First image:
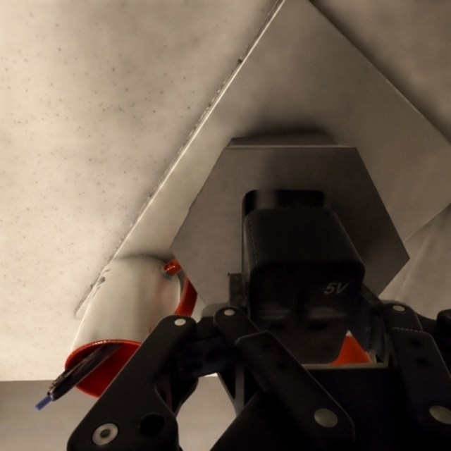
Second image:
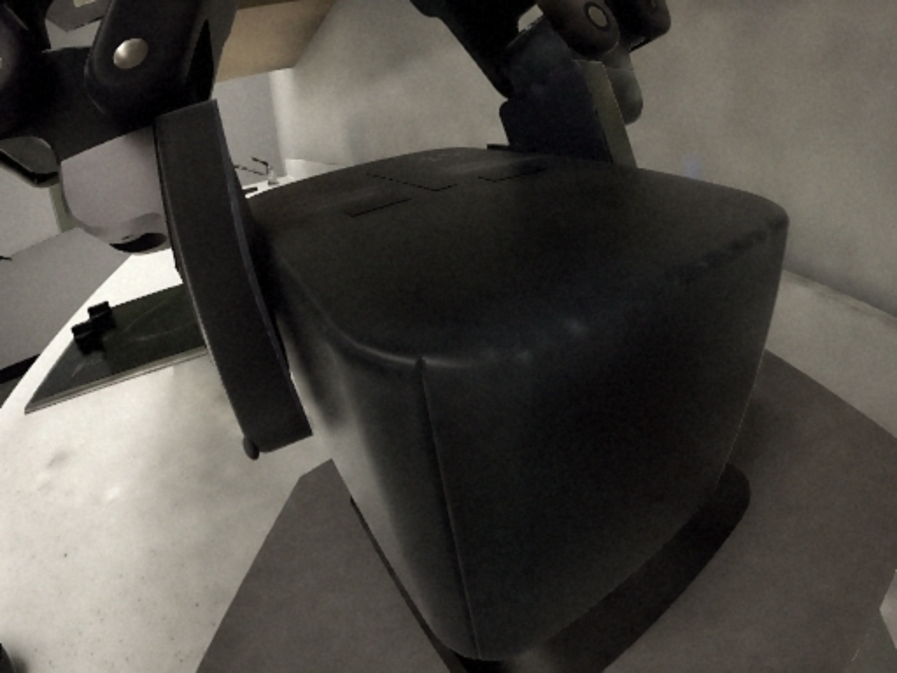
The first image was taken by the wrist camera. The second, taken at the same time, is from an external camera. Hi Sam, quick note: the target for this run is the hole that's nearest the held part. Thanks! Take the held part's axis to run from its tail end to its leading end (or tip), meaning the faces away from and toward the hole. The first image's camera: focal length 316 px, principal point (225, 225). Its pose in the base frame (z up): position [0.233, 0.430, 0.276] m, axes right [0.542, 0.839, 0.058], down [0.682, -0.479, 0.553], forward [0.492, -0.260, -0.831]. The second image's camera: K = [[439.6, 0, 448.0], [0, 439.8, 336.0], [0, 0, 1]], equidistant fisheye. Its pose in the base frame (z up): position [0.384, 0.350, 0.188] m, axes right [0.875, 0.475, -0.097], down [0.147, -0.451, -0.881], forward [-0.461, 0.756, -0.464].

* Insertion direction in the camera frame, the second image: [0.41, 0.87, 0.26]
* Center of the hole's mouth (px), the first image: (283, 253)
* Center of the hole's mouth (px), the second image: (505, 496)
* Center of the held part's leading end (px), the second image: (470, 419)
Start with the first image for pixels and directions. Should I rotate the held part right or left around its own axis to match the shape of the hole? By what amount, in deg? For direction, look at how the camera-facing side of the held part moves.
0 degrees
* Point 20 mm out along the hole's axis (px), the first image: (284, 265)
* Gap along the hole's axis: 17.7 mm
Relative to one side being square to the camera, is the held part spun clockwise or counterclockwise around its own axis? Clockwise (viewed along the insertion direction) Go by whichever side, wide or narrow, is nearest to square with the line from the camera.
Clockwise
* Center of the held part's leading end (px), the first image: (285, 263)
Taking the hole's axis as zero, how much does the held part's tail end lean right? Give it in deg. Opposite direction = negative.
6
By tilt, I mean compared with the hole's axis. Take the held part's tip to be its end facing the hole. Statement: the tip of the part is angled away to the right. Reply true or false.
false
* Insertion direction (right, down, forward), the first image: [0.14, -0.27, 0.95]
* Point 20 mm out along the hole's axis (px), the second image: (463, 411)
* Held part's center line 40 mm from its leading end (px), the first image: (299, 321)
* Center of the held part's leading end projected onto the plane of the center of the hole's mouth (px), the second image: (506, 493)
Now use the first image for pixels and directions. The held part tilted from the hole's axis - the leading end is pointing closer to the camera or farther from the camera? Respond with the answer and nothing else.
Closer
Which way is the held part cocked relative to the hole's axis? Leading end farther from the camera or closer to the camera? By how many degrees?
Closer, 21 degrees
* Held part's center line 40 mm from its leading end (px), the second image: (439, 182)
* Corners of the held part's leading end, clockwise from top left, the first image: (243, 208), (339, 205), (317, 306), (243, 308)
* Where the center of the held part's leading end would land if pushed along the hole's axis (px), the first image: (284, 252)
